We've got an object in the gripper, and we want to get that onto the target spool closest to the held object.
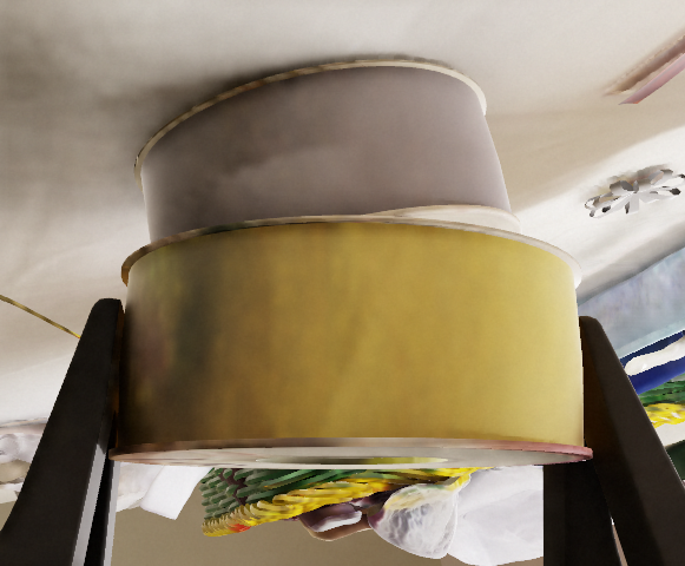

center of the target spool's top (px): (344, 278)
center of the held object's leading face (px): (352, 284)
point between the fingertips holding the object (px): (352, 318)
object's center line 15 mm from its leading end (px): (352, 382)
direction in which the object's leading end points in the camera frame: [0.00, -0.97, 0.24]
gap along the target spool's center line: 8 mm
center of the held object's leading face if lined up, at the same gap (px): (353, 321)
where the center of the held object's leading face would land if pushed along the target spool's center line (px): (340, 233)

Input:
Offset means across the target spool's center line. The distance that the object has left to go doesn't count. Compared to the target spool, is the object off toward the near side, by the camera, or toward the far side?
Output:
Toward the near side, 30 mm.

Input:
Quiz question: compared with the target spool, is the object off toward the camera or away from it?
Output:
Toward it

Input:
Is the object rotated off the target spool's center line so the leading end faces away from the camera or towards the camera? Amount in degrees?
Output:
1 deg away

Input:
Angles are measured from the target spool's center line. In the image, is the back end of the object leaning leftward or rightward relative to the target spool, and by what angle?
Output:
Leftward, 13°

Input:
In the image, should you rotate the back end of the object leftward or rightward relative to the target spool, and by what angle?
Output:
Rightward, 13°
